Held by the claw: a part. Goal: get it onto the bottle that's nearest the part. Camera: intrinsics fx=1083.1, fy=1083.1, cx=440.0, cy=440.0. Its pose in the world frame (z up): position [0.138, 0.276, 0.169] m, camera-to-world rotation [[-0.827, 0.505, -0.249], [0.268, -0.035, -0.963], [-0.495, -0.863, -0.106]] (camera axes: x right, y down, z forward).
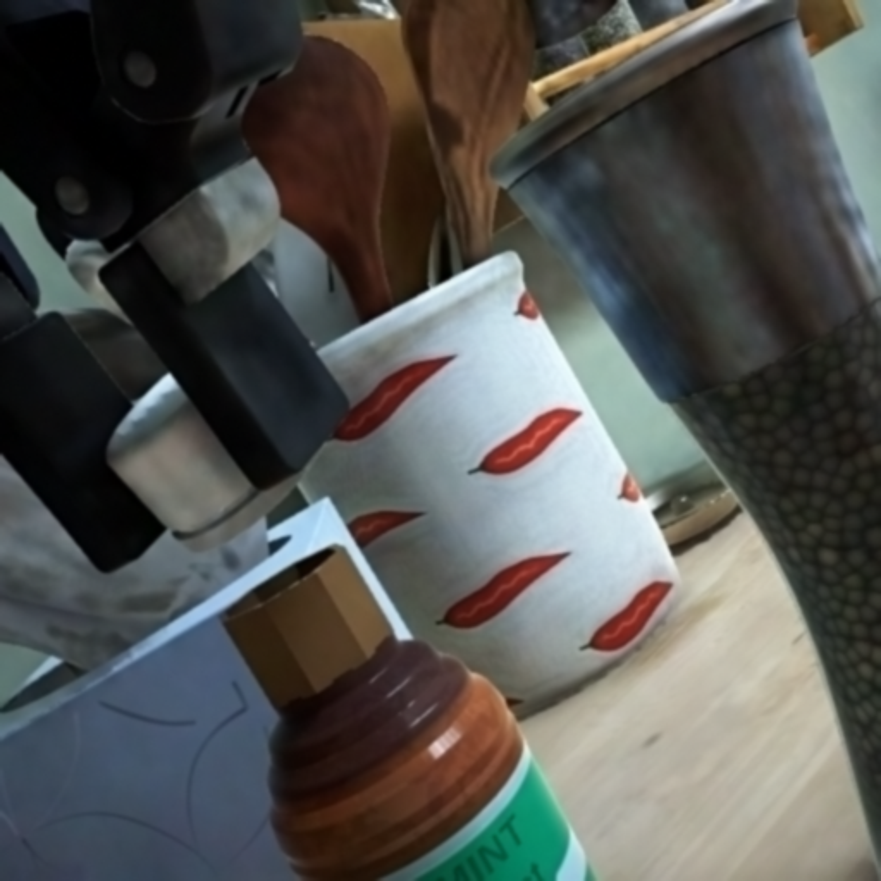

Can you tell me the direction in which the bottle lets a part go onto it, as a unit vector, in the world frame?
[0.00, 0.00, -1.00]
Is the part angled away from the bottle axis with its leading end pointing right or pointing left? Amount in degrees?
13 degrees right
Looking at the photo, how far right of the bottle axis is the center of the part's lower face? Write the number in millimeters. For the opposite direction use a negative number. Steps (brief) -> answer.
Leading end at (257, 480), bottle at (280, 581)
Gap along the axis ≈ 16.8 mm
Pushed straight on, it lands at (312, 572)
Its miss has a component of 32.3 px right
Scale that way ≈ 6.3 px/mm
Offset = 32.3 / 6.3 = 5.1 mm
So: 5.1
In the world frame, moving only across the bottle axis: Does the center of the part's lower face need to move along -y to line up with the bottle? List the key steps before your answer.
Move right ≈ -5.1 mm, along [-1.00, 0.07, 0.00]
Move farther from the camera ≈ 9.3 mm, along [-0.07, -1.00, 0.00]
y: -5.1 × 0.07 + 9.3 × -1.0 = -9.7 mm
So: Yes
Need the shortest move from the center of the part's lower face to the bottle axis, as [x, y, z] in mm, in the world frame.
[4.4, -9.7, 0.0]
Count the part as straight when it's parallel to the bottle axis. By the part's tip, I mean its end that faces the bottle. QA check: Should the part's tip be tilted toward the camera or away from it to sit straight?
The tip should be tilted 15° toward the camera.
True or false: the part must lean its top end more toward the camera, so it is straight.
False
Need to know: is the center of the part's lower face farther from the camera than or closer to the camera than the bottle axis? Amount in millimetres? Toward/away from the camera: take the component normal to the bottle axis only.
9.3 mm closer
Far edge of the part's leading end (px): (238, 461)
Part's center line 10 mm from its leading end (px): (213, 435)
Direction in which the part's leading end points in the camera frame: [0.61, 0.70, 0.39]
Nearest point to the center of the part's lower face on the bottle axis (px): (228, 494)
